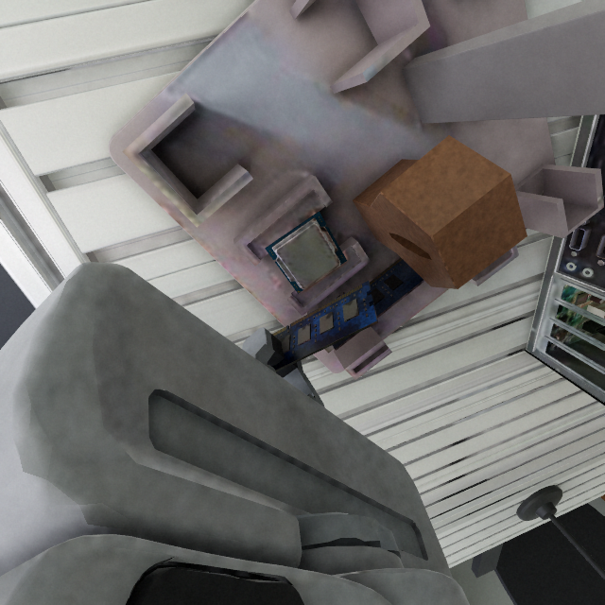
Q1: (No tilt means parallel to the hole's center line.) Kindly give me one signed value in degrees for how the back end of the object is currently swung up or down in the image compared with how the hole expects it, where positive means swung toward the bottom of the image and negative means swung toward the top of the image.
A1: -10°
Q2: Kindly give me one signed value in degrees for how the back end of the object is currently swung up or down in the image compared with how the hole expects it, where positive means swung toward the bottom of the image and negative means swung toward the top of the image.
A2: -10°
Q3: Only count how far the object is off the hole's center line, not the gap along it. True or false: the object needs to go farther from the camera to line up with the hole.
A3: True
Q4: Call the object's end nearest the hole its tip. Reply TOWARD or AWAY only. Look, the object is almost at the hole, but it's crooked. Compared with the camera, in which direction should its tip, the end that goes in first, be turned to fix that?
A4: AWAY
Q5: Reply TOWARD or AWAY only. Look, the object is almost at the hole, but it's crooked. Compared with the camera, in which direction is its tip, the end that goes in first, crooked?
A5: TOWARD
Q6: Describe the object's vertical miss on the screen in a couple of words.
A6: Too far down
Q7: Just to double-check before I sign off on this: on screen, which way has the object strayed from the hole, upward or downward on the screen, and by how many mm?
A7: Downward, 10.5 mm
